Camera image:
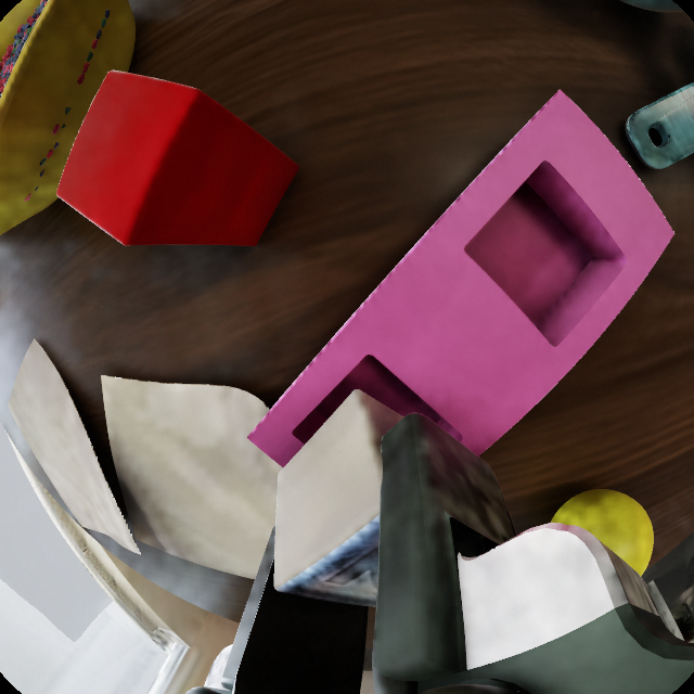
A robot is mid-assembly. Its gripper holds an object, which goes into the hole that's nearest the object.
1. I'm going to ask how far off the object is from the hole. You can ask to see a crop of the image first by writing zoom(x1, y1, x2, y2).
zoom(230, 330, 520, 620)
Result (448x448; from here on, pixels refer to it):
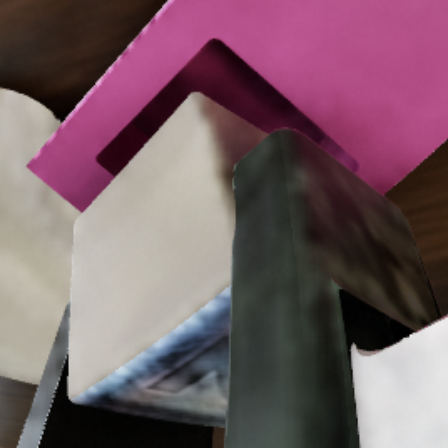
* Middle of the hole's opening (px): (225, 165)
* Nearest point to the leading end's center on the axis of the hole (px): (220, 191)
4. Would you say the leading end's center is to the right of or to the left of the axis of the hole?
Left
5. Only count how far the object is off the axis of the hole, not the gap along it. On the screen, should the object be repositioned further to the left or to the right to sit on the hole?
It should be repositioned further to the right.
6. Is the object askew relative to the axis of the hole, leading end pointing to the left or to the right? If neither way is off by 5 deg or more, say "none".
Left
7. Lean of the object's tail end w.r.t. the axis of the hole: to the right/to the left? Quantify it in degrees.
Right, 18 deg
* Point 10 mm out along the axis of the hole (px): (218, 203)
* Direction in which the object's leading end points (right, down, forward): [-0.14, -0.39, 0.91]
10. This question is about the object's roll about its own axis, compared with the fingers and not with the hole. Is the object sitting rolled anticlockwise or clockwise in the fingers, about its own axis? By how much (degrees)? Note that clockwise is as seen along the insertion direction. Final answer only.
Anticlockwise, 1 deg
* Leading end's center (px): (210, 201)
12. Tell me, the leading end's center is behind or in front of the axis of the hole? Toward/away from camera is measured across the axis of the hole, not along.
Behind
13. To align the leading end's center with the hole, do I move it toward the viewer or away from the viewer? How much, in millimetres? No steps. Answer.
Toward, 2.0 mm
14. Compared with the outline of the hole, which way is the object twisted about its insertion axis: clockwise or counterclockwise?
It's twisted counterclockwise.
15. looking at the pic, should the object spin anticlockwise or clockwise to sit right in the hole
clockwise
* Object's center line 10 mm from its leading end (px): (225, 253)
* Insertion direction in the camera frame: [0.16, -0.26, 0.95]
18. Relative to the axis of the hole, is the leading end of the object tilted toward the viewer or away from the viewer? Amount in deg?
Toward, 6 deg
